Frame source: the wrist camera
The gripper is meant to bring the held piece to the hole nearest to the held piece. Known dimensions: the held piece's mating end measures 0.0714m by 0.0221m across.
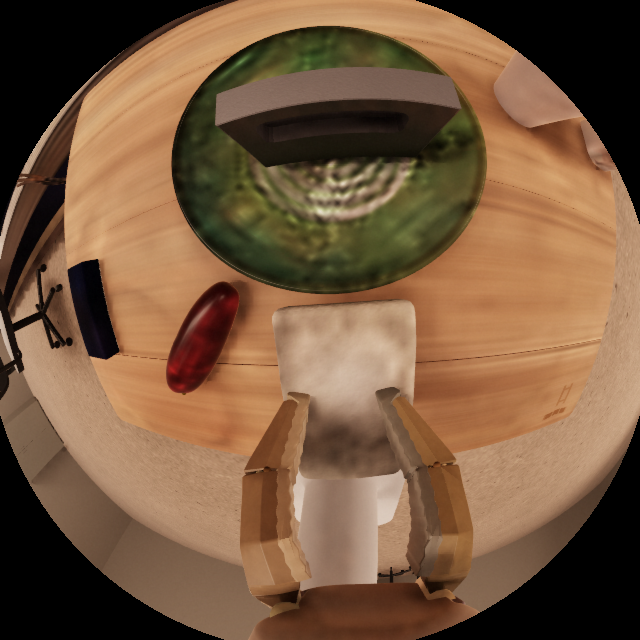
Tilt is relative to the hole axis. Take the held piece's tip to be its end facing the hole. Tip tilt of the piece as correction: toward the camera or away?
As correction, the tip should be tilted 12° toward the camera.
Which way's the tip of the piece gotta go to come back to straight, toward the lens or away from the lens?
Toward
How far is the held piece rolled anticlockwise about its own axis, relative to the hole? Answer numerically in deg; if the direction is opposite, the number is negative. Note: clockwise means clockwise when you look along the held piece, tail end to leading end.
-2
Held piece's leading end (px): (343, 302)
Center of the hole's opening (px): (332, 124)
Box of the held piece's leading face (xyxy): [276, 298, 409, 307]
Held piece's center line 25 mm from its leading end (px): (346, 350)
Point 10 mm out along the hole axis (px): (335, 140)
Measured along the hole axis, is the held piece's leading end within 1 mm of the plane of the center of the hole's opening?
No
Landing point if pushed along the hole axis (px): (327, 126)
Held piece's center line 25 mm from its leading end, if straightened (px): (345, 347)
